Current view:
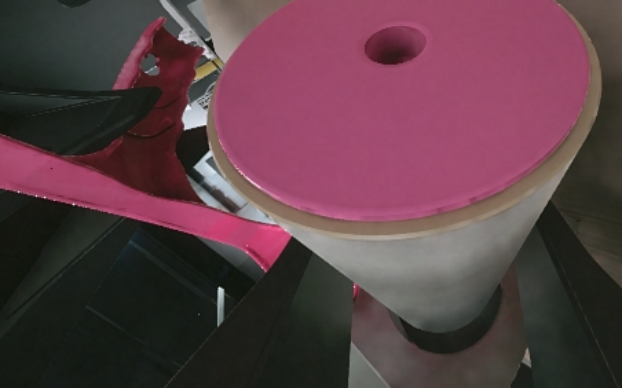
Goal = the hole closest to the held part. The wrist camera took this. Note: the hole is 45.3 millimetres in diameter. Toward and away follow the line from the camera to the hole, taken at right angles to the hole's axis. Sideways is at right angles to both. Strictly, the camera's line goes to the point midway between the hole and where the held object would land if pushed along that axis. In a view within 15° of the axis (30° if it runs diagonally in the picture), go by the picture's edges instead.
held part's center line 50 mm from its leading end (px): (426, 211)
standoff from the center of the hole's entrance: 6.4 mm

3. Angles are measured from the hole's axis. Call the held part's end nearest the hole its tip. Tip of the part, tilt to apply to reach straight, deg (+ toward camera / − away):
7°

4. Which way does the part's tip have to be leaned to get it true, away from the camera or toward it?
Toward
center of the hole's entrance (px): (440, 278)

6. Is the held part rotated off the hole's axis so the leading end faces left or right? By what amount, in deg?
left, 4°

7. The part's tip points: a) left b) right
a
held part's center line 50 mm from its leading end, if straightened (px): (402, 197)
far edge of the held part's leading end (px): (411, 214)

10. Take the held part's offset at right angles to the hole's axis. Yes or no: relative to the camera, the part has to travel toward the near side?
Yes

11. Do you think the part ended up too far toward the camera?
No
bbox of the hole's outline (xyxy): [384, 221, 501, 353]
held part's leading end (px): (436, 262)
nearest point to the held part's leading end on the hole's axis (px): (437, 273)
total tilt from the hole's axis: 8°
